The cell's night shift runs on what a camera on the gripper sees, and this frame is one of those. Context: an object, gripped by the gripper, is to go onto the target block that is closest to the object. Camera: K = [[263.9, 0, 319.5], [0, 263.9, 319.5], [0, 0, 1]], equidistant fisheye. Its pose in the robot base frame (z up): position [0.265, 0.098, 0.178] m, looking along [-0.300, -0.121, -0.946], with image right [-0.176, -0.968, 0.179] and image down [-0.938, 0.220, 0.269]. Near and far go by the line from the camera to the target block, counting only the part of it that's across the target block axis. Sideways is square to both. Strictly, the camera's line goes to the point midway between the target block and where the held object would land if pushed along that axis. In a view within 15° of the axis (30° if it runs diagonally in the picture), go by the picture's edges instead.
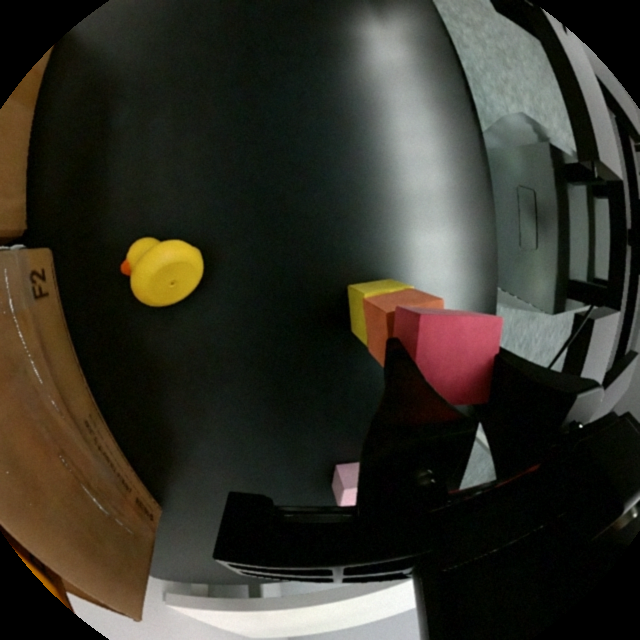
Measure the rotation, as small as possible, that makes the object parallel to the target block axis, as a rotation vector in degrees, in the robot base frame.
[10, -10, 0]

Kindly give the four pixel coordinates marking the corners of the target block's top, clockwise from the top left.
(384, 312), (445, 298), (445, 359), (390, 377)

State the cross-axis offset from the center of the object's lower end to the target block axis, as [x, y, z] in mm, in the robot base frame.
[0.2, 0.4, 0.0]

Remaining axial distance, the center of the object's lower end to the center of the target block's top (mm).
7.4 mm

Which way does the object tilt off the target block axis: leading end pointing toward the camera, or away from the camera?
away

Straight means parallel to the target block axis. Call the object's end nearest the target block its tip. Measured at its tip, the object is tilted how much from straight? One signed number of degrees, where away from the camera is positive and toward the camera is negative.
+15°

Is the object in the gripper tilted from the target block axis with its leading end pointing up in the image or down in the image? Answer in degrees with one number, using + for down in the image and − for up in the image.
+1

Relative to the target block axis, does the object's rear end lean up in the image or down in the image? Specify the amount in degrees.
up, 1°

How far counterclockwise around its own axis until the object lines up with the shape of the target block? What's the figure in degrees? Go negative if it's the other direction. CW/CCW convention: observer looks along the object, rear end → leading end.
+14

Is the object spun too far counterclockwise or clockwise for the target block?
Clockwise

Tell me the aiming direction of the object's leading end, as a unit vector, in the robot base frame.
[-0.18, -0.18, -0.97]

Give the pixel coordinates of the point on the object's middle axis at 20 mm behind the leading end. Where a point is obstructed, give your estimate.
(443, 353)

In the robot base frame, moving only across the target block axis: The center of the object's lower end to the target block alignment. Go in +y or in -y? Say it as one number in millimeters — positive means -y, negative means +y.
-0.4

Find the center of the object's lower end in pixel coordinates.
(427, 343)

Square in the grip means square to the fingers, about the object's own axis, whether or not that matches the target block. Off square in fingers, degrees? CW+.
+6°

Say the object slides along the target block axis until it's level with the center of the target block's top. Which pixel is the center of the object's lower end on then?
(419, 338)

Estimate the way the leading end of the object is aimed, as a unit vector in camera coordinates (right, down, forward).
[0.03, -0.13, 0.99]

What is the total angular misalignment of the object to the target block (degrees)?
15°
